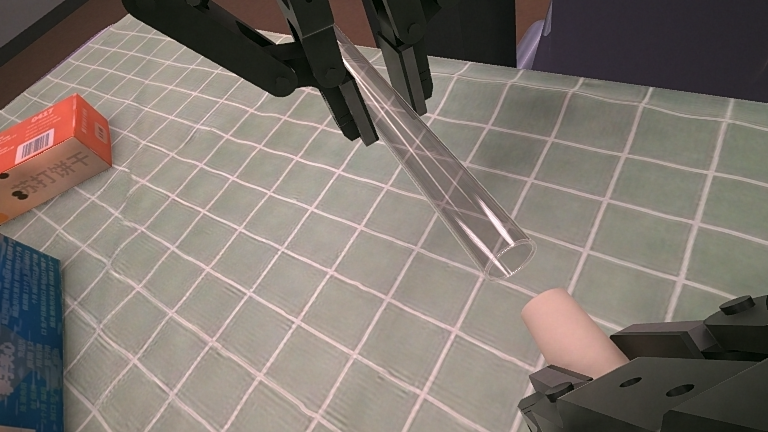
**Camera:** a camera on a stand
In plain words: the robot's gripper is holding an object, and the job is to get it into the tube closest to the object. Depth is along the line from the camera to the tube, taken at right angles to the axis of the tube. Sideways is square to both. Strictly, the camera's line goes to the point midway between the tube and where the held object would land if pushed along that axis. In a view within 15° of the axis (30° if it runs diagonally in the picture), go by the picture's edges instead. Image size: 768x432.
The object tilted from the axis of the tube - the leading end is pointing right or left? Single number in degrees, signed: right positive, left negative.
+4

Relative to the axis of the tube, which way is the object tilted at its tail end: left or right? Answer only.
left

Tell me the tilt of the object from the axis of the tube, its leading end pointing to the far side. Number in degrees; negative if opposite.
+4

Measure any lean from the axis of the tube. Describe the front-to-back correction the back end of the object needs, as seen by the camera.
Leaning away from the camera

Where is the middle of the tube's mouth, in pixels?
(511, 262)

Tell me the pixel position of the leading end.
(542, 303)

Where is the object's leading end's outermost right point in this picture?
(565, 289)

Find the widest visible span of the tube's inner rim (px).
54 px

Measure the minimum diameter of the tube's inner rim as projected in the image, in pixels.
22 px

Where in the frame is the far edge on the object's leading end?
(549, 311)

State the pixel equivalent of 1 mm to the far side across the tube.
1.3

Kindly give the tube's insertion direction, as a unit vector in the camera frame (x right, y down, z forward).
[-0.42, -0.66, 0.62]

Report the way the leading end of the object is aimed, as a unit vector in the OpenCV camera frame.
[-0.33, -0.67, 0.67]

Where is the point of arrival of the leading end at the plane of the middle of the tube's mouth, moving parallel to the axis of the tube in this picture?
(510, 263)

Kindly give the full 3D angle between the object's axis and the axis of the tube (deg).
6°
